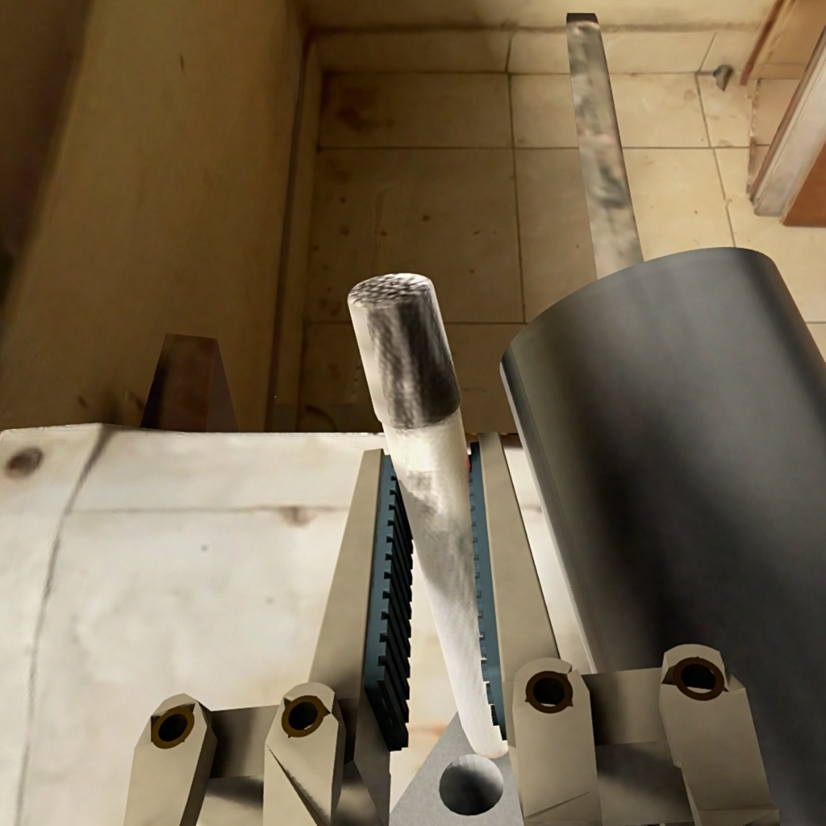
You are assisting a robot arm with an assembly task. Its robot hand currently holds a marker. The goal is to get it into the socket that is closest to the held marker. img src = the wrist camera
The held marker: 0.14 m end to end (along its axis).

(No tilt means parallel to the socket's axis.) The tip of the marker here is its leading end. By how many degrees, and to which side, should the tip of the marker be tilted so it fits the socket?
2° to the left
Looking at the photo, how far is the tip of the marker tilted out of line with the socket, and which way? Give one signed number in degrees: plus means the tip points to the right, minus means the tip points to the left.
2°
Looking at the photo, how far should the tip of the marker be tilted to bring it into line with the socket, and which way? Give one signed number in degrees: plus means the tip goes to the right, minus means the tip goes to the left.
-2°
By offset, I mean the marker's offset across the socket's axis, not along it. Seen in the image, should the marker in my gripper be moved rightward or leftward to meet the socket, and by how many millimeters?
Leftward, 8.0 mm
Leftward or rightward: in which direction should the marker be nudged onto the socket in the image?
Leftward
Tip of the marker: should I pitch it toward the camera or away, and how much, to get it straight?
Toward, 9°
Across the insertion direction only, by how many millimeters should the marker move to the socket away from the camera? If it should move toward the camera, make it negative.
-10.2 mm
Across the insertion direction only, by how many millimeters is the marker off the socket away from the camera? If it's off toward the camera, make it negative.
+10.2 mm
